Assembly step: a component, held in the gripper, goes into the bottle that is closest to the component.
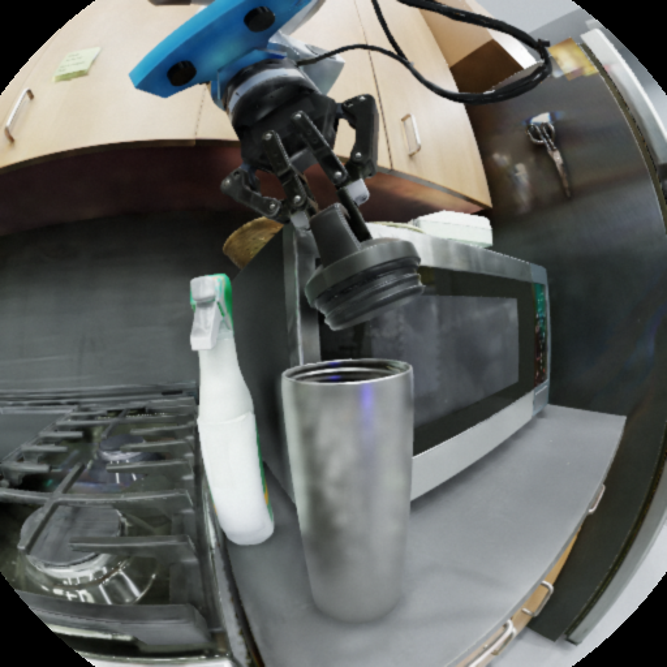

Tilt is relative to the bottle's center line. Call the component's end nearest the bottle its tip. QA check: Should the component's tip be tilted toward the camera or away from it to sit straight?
The tip should be tilted 4.5° away from the camera.
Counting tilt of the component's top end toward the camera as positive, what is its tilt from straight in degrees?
-4.5°
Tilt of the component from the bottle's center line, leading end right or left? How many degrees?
right, 18.9°
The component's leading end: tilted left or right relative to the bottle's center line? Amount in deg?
right, 18.9°
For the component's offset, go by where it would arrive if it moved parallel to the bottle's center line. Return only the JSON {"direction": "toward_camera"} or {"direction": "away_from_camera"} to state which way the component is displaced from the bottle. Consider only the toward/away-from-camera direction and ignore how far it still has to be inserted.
{"direction": "away_from_camera"}
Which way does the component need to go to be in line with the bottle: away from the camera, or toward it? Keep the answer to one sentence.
It needs to go toward the camera.
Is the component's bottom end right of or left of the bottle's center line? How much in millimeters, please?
right, 21 mm
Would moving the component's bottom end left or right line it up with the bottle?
left
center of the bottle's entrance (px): (347, 369)
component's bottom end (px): (378, 312)
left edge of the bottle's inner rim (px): (286, 371)
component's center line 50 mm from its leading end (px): (347, 241)
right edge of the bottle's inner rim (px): (408, 365)
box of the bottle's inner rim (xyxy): [284, 359, 409, 382]
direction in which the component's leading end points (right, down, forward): [0.37, 0.93, -0.06]
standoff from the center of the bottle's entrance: 31 mm
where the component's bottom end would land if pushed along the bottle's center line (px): (381, 362)
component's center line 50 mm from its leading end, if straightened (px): (372, 234)
